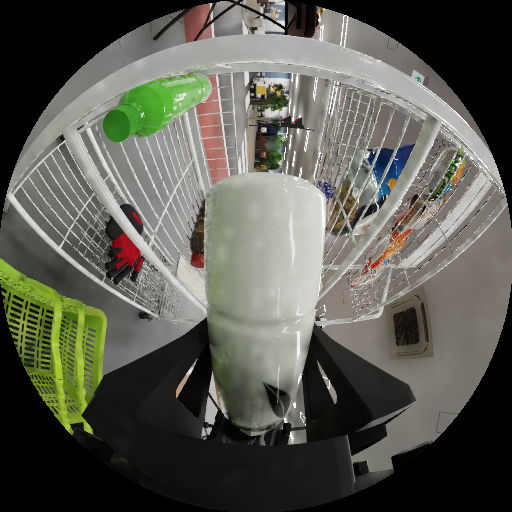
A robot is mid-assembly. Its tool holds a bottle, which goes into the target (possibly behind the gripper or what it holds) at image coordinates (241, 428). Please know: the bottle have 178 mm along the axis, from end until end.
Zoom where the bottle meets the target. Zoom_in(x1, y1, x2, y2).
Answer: zoom_in(190, 340, 310, 460)
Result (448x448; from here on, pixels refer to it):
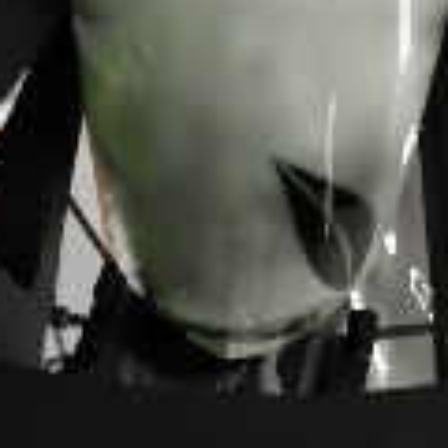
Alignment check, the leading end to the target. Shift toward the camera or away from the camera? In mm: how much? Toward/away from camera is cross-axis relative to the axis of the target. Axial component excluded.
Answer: Toward, 1.0 mm
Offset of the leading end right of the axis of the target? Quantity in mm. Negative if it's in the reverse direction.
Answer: 10.4
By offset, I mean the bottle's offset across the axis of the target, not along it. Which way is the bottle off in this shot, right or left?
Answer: It's off to the right.
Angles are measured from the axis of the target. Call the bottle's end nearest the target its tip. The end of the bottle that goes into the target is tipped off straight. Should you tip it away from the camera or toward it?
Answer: toward
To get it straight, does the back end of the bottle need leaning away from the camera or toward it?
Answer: Away from the camera
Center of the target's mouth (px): (192, 328)
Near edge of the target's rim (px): (190, 375)
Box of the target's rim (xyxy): [132, 286, 252, 374]
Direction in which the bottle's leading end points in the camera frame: [-0.04, 0.99, 0.16]
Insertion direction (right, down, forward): [-0.04, 1.00, 0.08]
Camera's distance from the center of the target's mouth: 18.3 cm
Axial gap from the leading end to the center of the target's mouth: 6.9 mm
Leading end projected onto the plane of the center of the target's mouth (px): (236, 327)
